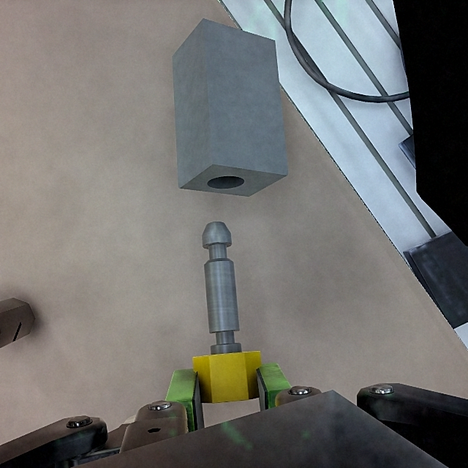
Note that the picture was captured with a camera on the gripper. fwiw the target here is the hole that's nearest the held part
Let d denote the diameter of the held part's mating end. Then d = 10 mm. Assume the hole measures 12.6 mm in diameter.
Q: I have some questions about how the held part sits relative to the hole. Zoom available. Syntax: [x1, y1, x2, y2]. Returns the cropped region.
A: [100, 100, 320, 320]
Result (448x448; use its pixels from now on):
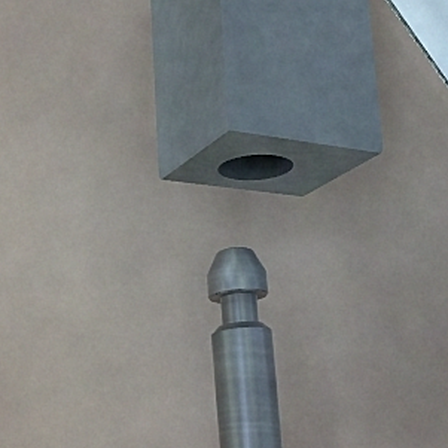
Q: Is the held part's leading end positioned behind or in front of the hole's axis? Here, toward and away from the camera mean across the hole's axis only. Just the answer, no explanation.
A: Behind
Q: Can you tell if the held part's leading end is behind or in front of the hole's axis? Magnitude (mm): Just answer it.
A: 2.8 mm behind
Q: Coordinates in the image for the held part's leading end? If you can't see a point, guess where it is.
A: [234, 251]
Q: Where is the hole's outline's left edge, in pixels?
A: [217, 170]
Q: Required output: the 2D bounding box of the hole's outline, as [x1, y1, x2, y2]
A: [217, 154, 293, 180]
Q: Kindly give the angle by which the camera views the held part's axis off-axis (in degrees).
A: 76
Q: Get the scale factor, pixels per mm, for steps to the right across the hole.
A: 6.0
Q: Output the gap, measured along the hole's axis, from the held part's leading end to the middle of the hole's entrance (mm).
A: 13.3
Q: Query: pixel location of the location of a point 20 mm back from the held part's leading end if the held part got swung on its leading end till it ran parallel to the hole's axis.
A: [242, 370]
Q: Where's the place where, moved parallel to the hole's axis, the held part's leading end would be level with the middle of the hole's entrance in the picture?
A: [229, 175]
